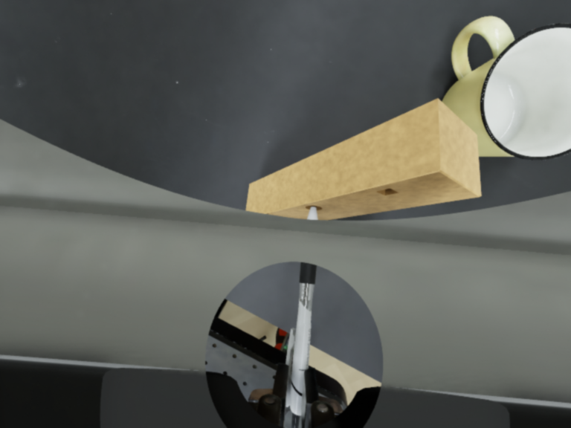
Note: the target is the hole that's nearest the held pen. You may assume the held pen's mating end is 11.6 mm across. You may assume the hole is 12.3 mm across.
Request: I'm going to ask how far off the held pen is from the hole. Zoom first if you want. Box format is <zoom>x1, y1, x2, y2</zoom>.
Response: <zoom>260, 160, 360, 260</zoom>
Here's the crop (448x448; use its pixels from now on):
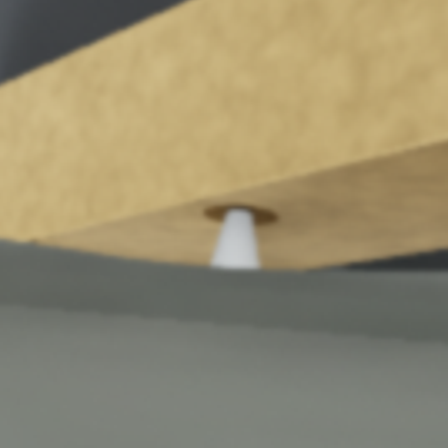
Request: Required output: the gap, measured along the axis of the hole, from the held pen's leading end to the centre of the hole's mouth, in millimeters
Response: 0.3 mm
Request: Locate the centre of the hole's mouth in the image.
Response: x=240, y=215
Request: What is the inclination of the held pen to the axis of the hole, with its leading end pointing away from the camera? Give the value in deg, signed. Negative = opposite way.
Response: -1
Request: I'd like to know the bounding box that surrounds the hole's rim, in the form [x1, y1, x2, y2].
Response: [203, 205, 279, 225]
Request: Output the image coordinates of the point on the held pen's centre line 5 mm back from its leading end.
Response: x=237, y=242
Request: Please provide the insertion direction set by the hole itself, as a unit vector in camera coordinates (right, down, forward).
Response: [0.10, -0.97, 0.23]
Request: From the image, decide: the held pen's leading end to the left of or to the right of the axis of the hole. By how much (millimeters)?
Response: Left, 0.3 mm
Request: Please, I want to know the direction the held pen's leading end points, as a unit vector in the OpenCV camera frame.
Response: [0.10, -0.97, 0.21]
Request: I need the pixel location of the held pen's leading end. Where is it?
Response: x=239, y=211
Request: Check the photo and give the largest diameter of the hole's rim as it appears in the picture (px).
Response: 76 px
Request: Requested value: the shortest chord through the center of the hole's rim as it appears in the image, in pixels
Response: 20 px
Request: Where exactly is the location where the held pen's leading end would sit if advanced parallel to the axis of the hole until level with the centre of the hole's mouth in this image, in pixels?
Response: x=239, y=209
